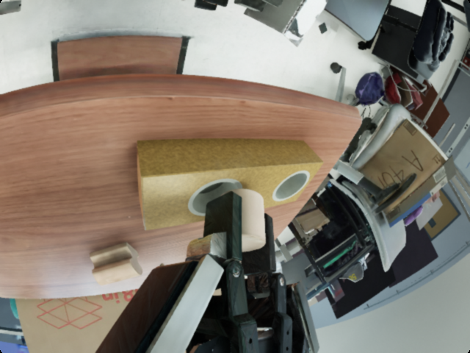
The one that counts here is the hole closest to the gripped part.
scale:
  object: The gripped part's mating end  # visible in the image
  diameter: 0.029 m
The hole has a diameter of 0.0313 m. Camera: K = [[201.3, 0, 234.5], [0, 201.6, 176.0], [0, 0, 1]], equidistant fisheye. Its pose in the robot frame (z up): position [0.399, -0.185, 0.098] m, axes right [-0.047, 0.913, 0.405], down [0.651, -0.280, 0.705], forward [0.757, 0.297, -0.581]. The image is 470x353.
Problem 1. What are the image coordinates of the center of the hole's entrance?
(216, 198)
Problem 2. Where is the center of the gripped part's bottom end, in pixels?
(241, 201)
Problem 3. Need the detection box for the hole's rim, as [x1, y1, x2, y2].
[192, 182, 238, 213]
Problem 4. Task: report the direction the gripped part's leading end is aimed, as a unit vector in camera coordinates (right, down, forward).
[0.02, -0.78, 0.63]
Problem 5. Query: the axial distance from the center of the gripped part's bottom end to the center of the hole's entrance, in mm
7
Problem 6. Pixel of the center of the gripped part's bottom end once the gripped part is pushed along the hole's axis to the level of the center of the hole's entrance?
(236, 193)
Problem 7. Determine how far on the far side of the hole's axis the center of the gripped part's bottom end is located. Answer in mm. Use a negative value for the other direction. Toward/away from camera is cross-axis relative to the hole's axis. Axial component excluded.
+5
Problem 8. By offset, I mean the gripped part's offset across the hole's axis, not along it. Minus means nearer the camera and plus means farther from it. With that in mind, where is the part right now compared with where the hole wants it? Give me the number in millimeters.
+5 mm
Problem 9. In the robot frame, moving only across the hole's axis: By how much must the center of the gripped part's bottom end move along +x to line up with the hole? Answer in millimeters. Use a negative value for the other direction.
-1
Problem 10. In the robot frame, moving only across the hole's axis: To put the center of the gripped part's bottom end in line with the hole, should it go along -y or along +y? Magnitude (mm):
14 mm -y
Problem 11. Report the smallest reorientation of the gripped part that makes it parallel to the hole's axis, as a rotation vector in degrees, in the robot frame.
[-25, -2, 0]
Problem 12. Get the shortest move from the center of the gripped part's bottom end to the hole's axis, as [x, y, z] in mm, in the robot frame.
[-1.4, -14.5, 0.0]
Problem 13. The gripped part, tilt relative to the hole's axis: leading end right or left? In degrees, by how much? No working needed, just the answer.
24.3° right
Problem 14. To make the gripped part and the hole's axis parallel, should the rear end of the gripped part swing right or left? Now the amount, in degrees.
24.3° right
